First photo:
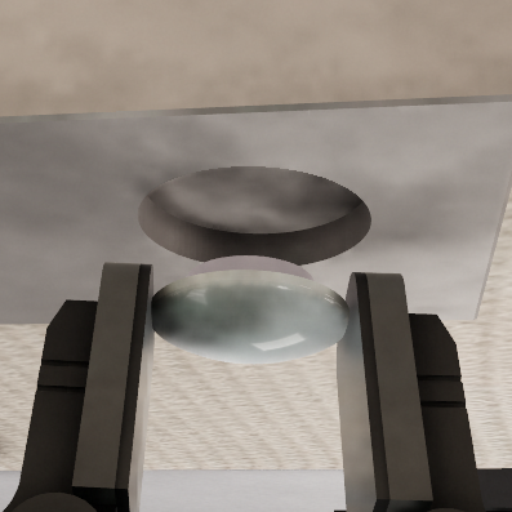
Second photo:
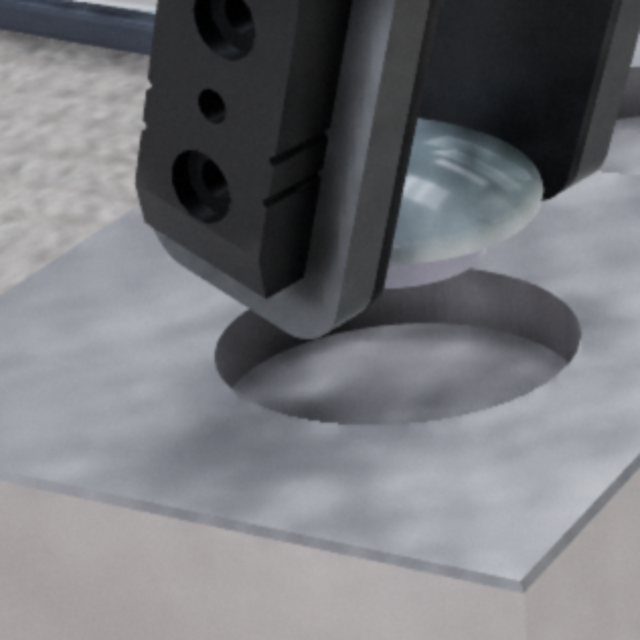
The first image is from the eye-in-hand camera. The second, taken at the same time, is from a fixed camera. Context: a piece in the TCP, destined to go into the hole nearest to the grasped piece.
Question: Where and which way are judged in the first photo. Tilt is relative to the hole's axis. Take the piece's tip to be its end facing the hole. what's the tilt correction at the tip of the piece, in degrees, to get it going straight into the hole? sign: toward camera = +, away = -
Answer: +3°

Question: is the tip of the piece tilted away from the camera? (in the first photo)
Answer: yes

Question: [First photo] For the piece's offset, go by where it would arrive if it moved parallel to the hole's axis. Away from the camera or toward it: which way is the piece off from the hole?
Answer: away

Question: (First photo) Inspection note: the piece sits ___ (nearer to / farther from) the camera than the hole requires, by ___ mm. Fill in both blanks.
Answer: Farther from, 0.8 mm

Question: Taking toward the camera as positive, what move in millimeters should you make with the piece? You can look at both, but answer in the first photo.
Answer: 0.8 mm
